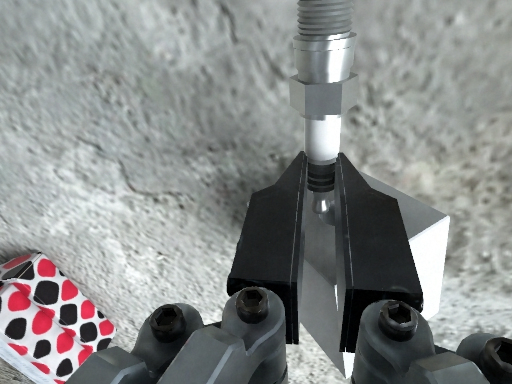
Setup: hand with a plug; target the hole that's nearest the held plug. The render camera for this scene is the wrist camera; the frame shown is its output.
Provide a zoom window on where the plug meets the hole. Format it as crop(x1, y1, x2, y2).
crop(180, 60, 410, 290)
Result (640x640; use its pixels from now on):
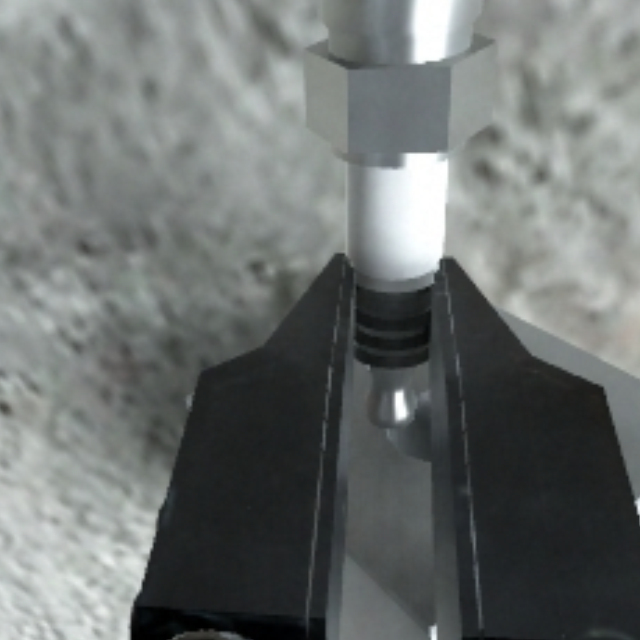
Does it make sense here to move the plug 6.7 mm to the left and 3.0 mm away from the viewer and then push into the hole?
No. That move goes the wrong way. Tilt the plug's tail end 7° to the left and 2° toward the viewer, pivoting on its leading end. Shift the plug 6.7 mm to the right and 3.0 mm away from the viewer. Then guide it straight in.
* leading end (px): (390, 415)
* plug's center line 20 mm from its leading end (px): (393, 267)
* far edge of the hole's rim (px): (441, 388)
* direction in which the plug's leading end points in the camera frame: [0.08, 0.84, 0.53]
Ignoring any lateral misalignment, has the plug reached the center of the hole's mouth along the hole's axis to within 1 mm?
no
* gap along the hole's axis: 4.4 mm
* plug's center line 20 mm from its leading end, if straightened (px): (370, 272)
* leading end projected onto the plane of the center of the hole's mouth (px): (393, 443)
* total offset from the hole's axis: 7.3 mm
